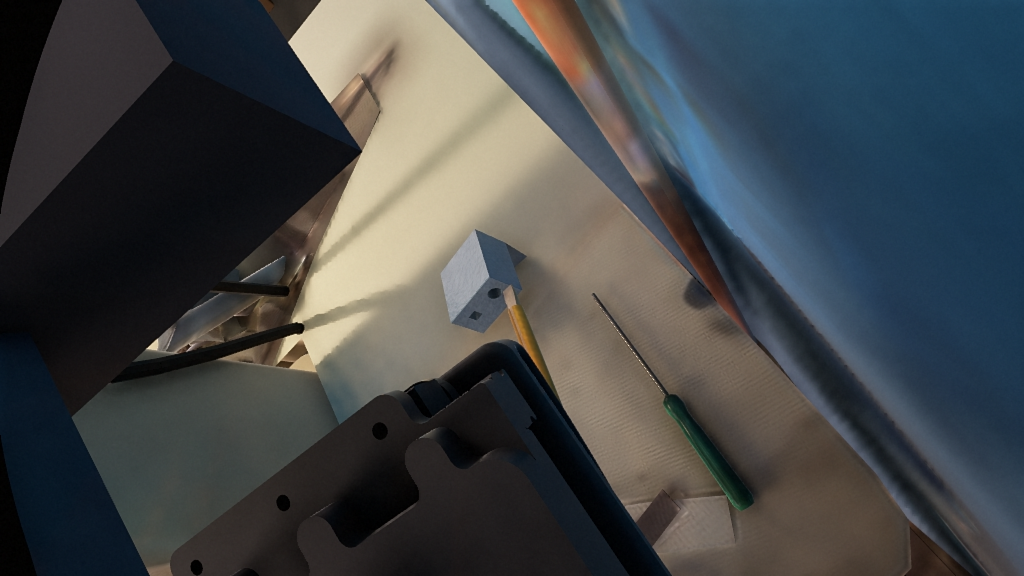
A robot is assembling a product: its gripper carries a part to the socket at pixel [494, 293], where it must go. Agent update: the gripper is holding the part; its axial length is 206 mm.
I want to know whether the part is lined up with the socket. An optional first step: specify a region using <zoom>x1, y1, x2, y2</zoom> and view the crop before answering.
<zoom>450, 250, 550, 350</zoom>
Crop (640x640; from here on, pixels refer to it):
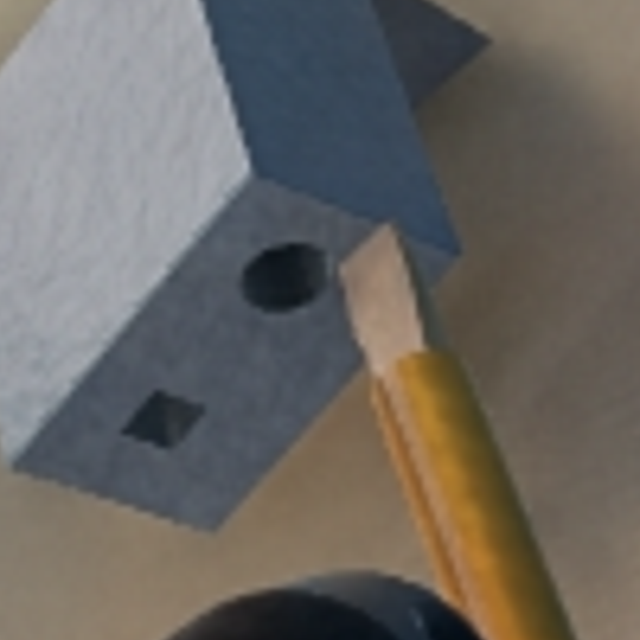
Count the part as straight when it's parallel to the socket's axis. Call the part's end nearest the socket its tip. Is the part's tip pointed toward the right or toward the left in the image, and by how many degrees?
Toward the left, 4°
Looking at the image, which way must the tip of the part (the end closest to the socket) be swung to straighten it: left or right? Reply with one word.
right
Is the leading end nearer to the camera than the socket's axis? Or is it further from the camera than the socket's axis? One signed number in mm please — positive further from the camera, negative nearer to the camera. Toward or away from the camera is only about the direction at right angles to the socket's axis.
-2.8
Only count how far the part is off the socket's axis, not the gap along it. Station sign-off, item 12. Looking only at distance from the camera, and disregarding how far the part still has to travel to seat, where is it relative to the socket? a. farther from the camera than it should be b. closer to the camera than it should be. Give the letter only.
b
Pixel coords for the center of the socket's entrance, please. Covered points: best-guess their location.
[286, 277]
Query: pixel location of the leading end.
[367, 245]
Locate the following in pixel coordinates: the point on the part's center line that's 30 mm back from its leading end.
[488, 523]
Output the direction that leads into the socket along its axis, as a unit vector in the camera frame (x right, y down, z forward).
[-0.23, -0.67, 0.70]
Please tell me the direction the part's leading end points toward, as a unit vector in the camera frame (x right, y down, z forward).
[-0.29, -0.65, 0.70]
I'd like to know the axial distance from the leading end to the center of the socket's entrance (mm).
2.1 mm
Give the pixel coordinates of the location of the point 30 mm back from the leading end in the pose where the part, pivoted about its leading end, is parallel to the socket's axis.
[463, 533]
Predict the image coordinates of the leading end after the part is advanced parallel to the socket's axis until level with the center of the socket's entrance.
[361, 227]
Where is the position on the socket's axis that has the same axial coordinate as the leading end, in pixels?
[292, 296]
